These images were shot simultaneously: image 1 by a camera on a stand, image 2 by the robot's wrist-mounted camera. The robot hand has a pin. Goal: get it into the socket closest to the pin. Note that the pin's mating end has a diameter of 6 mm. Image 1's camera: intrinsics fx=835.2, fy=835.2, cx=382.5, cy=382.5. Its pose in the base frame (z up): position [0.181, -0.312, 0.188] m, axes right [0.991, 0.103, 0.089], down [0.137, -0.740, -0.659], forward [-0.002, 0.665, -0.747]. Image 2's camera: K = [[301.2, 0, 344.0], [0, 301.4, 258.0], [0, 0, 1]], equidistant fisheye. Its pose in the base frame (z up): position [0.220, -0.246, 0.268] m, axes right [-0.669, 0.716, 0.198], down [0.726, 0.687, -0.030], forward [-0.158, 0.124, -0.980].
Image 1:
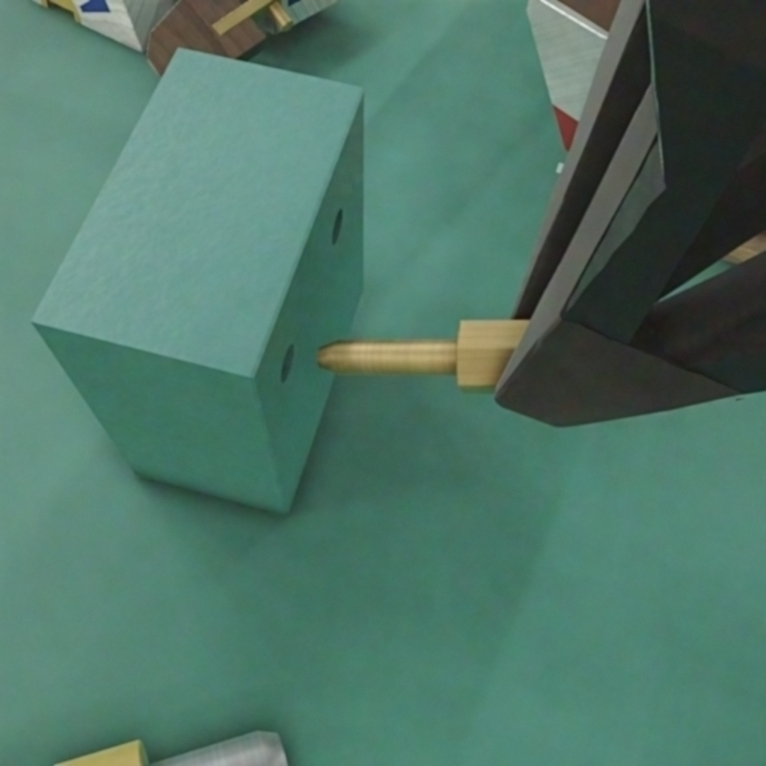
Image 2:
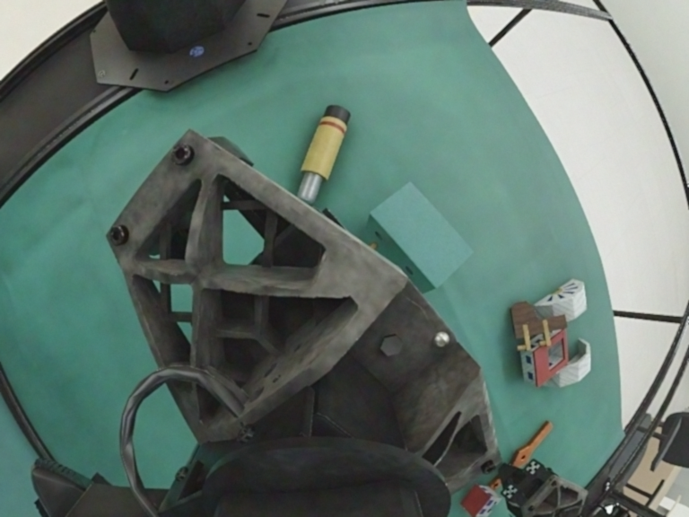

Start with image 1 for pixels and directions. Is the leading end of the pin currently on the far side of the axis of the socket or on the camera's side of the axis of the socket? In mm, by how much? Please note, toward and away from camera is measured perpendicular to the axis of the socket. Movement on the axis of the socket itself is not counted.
1.6 mm to the far side
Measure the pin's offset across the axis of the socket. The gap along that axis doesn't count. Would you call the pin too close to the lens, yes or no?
No
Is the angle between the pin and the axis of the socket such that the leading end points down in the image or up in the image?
Down
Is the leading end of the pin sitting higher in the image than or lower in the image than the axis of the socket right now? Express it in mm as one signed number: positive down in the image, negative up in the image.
-2.3
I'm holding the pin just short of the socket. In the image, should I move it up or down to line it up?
down
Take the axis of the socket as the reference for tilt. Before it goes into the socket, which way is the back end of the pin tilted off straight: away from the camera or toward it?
The back end is tilted 9° toward the camera.
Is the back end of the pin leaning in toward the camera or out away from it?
toward
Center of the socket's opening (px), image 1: [287, 363]
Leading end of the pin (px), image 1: [319, 357]
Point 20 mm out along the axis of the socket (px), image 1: [400, 391]
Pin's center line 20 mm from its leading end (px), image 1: [434, 357]
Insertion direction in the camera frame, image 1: [-0.97, -0.24, 0.10]
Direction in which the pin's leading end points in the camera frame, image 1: [-0.97, -0.01, 0.24]
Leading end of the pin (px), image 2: [375, 243]
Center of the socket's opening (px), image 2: [378, 235]
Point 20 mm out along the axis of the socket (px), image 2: [355, 254]
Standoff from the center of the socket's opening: 4.9 mm
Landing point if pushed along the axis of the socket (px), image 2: [381, 239]
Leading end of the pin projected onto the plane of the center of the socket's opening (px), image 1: [292, 350]
